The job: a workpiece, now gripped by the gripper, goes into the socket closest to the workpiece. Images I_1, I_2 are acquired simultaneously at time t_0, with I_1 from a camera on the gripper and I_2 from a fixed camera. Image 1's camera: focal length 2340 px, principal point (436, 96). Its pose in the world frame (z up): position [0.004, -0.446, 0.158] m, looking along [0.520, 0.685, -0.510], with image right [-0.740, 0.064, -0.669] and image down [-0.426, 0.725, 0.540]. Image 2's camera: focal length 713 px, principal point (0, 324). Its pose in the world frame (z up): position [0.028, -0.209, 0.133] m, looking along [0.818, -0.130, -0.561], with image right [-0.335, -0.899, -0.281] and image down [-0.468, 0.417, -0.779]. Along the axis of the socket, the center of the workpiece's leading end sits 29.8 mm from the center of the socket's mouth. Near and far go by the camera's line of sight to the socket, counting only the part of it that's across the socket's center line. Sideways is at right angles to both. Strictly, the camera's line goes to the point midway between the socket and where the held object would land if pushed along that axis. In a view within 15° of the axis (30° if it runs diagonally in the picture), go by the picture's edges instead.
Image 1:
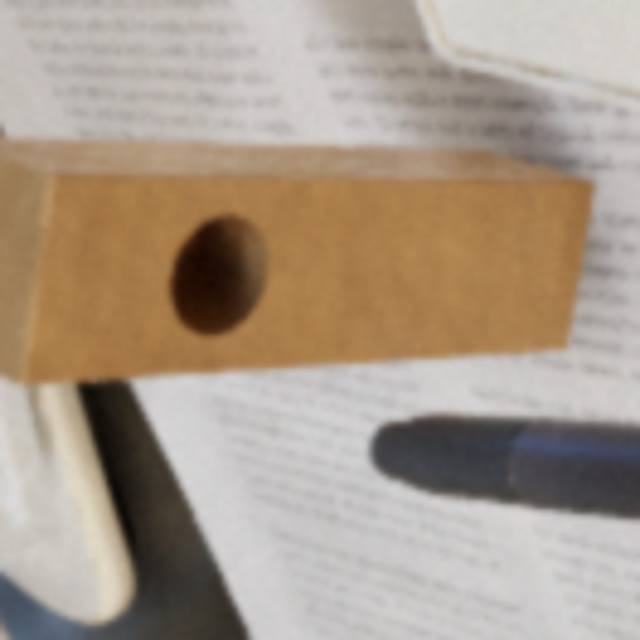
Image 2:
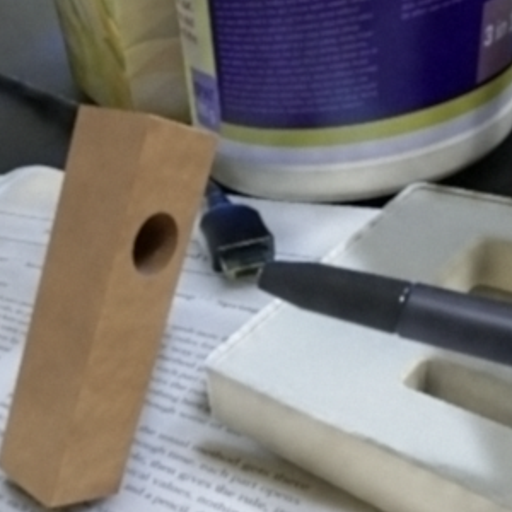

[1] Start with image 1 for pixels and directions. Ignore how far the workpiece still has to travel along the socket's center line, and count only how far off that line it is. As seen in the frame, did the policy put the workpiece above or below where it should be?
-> Below

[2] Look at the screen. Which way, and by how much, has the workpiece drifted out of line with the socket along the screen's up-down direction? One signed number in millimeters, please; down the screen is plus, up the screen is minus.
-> +9.9 mm

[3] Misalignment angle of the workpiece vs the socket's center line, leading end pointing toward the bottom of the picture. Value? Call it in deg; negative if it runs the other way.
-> 12

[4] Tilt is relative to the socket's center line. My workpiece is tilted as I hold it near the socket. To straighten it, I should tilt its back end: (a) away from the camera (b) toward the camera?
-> a

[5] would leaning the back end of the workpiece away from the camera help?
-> yes
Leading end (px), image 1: (382, 448)
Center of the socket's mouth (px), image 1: (220, 275)
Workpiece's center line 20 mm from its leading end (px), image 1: (527, 461)
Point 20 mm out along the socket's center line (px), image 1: (344, 324)
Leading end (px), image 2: (258, 273)
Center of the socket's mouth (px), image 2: (155, 244)
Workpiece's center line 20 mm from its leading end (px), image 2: (393, 306)
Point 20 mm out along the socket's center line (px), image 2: (239, 271)
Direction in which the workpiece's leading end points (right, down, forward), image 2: [-0.76, -0.28, 0.58]
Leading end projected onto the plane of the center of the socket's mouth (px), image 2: (124, 231)
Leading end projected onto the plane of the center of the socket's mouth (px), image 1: (194, 365)
